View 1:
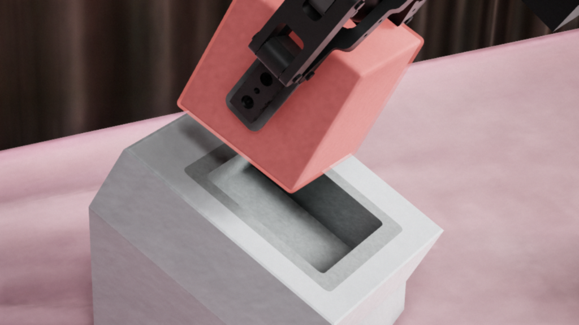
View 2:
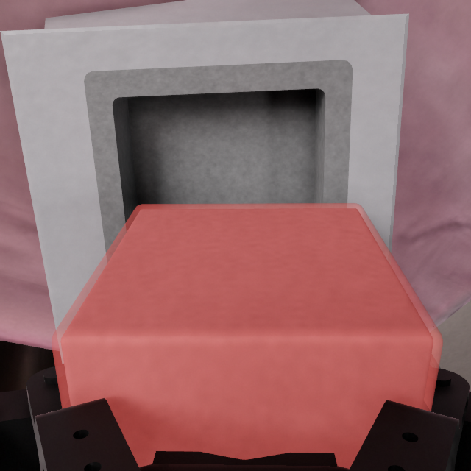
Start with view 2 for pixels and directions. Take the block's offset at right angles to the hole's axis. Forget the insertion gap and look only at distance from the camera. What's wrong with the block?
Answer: Too far from the camera.

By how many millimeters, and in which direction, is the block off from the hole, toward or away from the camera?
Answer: 29 mm away from the camera

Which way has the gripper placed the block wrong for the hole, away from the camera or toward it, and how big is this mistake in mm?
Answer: Away from the camera, 29 mm.

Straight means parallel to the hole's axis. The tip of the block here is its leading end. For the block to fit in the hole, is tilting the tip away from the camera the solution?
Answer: Yes

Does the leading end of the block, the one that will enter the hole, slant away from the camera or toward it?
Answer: toward

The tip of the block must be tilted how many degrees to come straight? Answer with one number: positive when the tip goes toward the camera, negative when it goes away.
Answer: -3°

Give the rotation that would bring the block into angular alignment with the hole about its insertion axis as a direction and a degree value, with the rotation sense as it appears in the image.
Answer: anticlockwise 2 deg

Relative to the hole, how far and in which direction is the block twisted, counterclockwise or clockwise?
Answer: It's twisted 2° clockwise.

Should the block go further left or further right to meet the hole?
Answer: left

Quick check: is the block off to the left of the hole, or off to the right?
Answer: It's off to the right.
